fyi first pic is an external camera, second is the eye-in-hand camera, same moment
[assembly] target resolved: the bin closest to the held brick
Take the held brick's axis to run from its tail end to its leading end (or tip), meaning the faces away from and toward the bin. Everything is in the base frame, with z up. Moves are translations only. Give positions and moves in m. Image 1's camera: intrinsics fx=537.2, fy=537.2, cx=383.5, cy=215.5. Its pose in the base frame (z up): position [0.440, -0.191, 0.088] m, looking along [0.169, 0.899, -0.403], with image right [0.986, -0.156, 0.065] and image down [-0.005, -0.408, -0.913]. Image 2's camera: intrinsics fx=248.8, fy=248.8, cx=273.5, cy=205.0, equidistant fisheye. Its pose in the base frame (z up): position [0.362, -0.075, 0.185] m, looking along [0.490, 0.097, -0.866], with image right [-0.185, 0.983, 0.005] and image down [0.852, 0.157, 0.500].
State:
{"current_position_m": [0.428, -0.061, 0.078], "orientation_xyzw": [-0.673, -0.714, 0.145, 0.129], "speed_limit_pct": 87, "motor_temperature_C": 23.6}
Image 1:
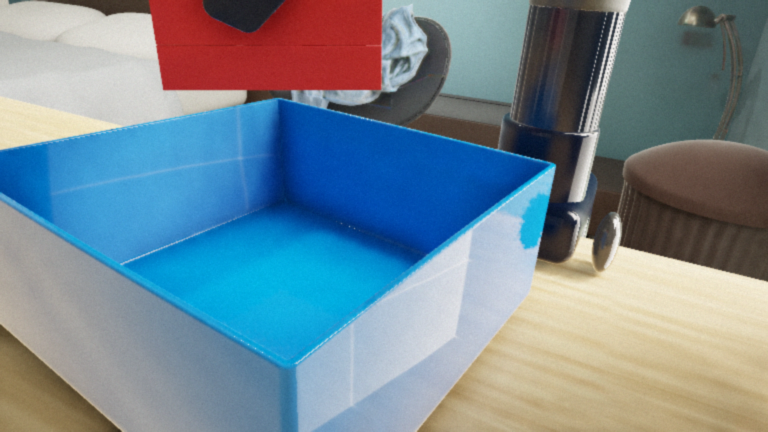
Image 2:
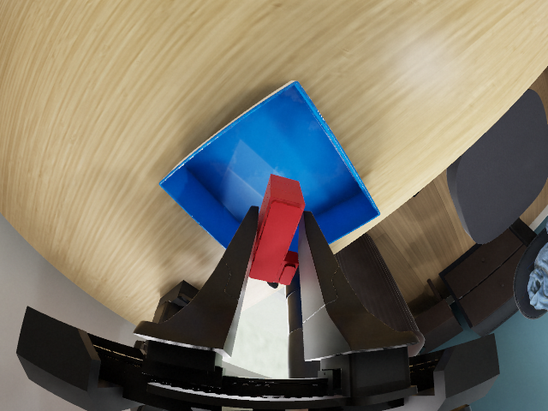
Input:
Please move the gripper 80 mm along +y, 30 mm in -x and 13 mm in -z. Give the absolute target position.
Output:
[0.398, 0.019, 0.065]
